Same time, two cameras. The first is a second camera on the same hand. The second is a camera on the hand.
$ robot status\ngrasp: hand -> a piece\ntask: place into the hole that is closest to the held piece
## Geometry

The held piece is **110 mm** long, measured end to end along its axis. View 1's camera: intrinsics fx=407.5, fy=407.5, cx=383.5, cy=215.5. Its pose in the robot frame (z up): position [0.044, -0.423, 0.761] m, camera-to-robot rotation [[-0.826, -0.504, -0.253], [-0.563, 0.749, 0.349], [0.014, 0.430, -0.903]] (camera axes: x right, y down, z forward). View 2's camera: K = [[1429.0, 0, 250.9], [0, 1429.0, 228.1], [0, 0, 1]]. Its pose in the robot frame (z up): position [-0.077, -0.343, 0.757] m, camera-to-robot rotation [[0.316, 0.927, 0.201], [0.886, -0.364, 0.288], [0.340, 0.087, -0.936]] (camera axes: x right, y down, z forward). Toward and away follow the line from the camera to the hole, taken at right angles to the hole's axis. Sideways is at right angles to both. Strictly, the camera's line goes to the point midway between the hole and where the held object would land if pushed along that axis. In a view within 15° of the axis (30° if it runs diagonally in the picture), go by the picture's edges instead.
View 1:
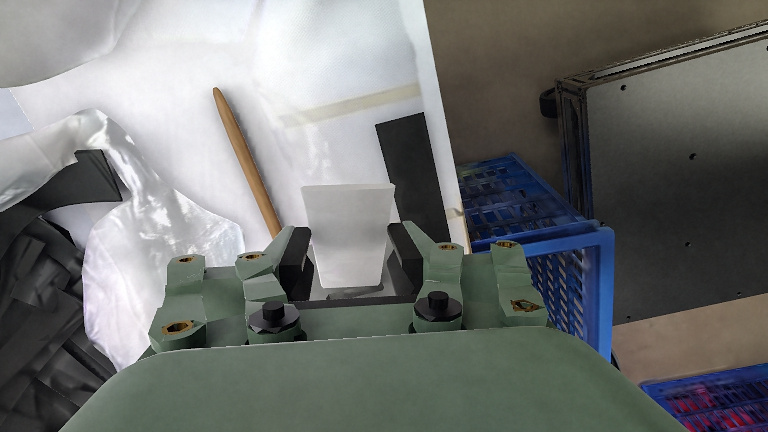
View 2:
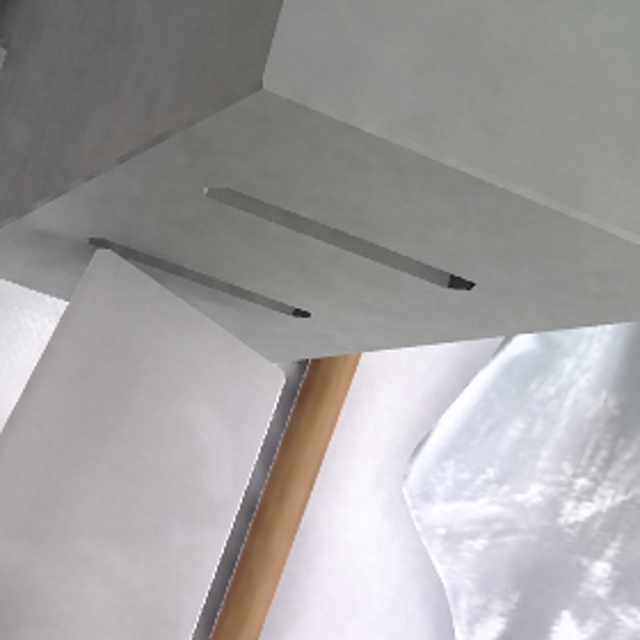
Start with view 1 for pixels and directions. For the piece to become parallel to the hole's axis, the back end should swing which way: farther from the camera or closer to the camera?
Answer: farther
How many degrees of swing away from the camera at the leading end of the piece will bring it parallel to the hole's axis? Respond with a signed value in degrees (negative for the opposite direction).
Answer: -27
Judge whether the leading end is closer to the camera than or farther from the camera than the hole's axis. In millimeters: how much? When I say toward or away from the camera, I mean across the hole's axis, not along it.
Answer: farther, 2.7 mm
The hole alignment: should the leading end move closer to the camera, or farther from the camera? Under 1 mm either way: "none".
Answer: closer
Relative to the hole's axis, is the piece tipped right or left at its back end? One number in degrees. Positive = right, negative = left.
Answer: 7
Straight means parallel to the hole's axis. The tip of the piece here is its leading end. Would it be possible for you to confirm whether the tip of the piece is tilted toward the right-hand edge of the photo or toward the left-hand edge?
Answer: It is tilted toward the left-hand edge.
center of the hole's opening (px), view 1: (355, 292)
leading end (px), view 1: (350, 284)
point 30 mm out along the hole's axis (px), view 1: (339, 259)
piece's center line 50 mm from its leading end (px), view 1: (349, 252)
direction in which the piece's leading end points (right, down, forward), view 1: [-0.06, 0.48, 0.88]
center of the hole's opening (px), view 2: (201, 278)
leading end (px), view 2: (193, 315)
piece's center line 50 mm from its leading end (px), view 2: (69, 598)
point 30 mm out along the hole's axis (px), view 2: (148, 473)
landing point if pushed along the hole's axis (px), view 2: (202, 283)
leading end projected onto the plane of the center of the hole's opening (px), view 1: (353, 289)
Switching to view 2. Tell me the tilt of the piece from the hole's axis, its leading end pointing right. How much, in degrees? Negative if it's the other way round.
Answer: 7
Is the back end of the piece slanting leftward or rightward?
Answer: It slants leftward.
